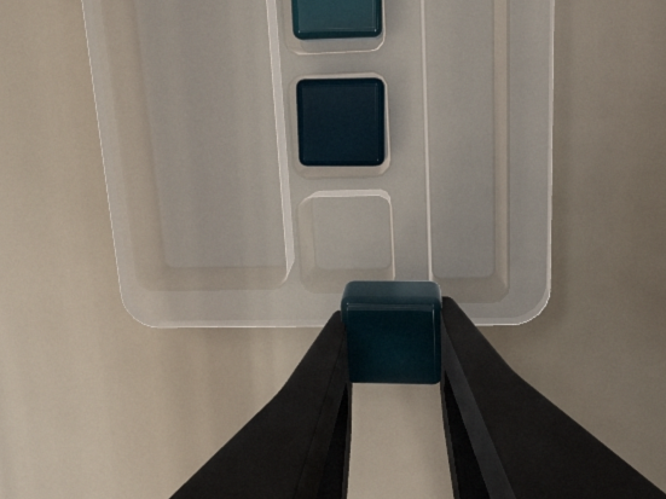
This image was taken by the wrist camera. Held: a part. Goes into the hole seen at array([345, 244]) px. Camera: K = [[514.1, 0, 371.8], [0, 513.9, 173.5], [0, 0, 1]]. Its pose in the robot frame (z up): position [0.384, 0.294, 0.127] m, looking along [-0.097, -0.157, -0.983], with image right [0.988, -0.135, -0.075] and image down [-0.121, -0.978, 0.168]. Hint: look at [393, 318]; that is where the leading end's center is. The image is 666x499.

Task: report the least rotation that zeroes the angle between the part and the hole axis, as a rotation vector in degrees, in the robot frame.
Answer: [-7, 2, 0]
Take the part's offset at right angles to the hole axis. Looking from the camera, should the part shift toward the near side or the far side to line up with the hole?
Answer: Near side
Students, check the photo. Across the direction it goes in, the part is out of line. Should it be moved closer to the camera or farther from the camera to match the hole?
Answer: Closer
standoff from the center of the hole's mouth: 8 mm
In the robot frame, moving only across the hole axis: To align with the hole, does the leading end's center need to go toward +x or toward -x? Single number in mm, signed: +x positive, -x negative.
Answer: -10
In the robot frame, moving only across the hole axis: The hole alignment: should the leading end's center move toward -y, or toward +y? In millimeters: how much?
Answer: +y, 15 mm
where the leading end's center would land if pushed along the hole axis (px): [394, 302]
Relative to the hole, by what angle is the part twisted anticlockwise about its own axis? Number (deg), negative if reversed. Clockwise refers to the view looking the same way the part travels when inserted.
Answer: -1
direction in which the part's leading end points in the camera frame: [0.09, -0.30, 0.95]
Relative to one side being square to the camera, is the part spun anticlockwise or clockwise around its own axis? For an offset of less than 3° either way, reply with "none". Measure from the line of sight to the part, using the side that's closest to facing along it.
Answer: anticlockwise
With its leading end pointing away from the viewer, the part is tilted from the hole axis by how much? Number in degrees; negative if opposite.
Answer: -8
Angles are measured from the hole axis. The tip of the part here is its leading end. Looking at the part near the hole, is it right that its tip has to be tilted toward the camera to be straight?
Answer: No
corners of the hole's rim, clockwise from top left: [295, 197], [391, 194], [395, 291], [302, 292]
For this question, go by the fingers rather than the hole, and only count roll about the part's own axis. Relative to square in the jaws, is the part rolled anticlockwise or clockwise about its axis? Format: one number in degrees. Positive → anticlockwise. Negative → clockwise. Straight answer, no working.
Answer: 0
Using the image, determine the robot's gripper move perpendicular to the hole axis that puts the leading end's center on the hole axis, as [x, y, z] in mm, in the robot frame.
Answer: [-9.5, 15.3, 0.0]
